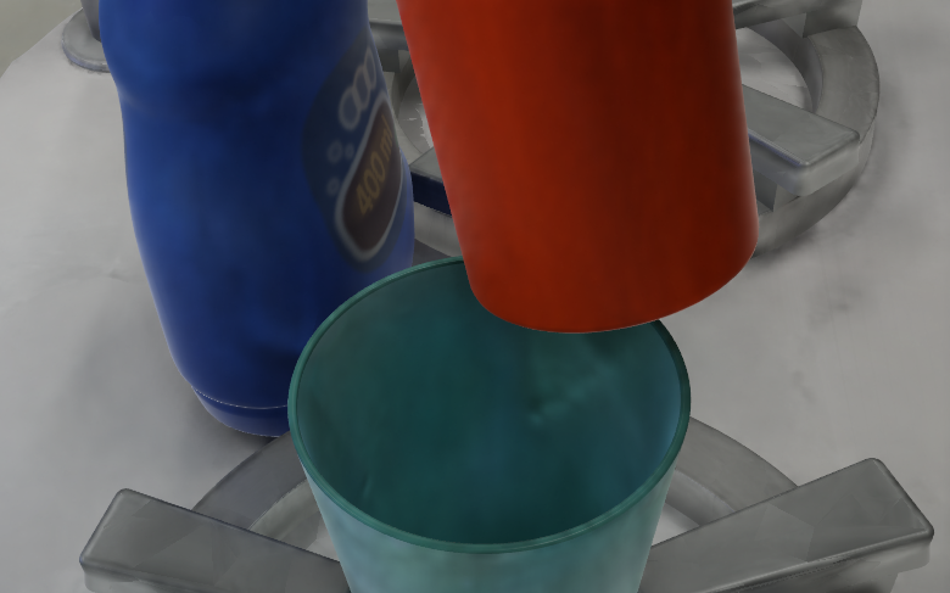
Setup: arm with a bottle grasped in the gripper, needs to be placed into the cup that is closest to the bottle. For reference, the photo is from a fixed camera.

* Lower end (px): [610, 256]
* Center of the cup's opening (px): [484, 386]
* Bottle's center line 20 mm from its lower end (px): [581, 107]
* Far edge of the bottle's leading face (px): [611, 190]
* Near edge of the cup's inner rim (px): [475, 544]
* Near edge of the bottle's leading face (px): [609, 335]
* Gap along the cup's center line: 7.6 mm
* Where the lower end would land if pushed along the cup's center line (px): [607, 301]
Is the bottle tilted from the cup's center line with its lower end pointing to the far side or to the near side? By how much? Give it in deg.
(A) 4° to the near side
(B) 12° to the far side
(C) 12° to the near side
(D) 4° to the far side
C
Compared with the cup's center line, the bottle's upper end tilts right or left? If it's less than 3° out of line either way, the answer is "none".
Left
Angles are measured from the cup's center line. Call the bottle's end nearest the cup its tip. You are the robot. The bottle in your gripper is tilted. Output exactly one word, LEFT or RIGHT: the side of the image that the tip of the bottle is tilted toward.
RIGHT
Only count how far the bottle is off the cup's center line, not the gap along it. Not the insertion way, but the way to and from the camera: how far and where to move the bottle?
14.8 mm closer to the camera
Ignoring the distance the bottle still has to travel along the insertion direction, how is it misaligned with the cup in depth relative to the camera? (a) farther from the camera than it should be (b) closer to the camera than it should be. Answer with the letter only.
a
